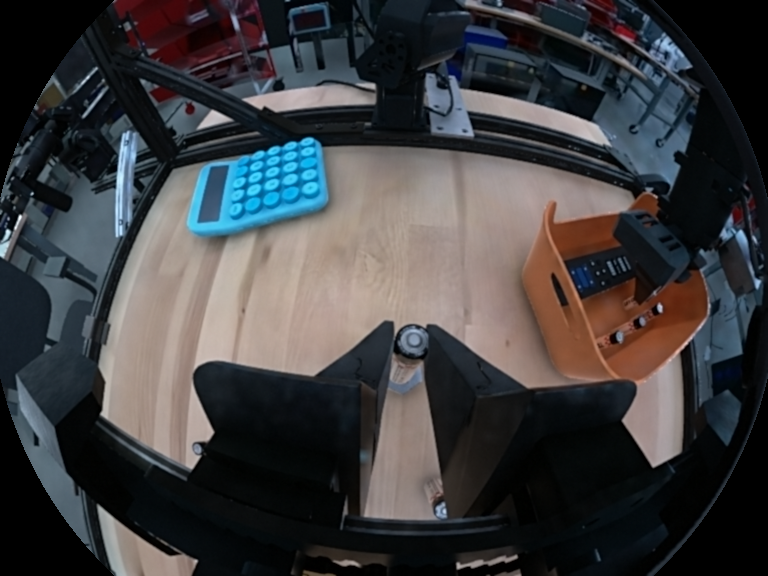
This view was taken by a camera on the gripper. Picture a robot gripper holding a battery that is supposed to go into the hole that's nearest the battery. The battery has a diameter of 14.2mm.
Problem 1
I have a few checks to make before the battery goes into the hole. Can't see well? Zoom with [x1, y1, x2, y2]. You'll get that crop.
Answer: [330, 330, 430, 430]
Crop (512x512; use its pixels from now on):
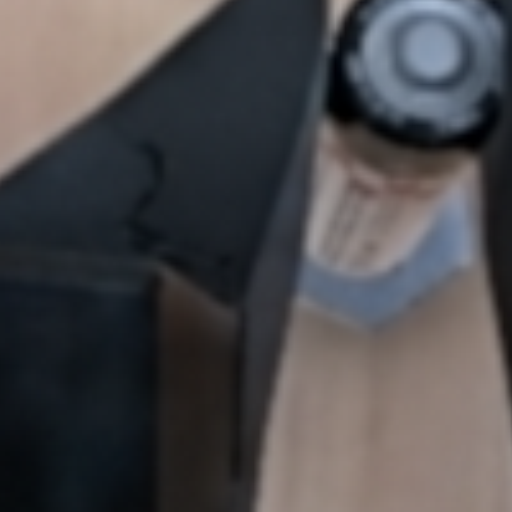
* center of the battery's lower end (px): [357, 212]
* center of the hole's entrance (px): [362, 210]
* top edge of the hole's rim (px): [362, 142]
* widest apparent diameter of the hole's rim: 138 px
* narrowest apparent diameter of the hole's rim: 134 px
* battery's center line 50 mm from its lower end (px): [431, 49]
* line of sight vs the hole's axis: 6°
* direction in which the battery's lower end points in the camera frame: [-0.05, 0.52, 0.85]
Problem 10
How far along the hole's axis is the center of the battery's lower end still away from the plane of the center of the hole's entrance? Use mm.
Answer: Unclear when looking along the axis: about 20 to 38 mm. A look from the side would help.
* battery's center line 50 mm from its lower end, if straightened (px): [381, 150]
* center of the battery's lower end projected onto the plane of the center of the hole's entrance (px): [350, 229]
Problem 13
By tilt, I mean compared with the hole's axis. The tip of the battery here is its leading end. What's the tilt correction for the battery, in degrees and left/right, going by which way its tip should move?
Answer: 4° right
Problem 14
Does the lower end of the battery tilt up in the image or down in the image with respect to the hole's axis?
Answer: down
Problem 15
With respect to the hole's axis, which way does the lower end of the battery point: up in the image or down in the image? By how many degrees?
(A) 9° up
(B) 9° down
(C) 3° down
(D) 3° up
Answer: B
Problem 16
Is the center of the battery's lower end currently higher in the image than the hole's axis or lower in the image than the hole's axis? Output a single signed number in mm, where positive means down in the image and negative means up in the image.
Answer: 2
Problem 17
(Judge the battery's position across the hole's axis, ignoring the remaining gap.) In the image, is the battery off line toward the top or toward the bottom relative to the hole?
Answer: Toward the bottom
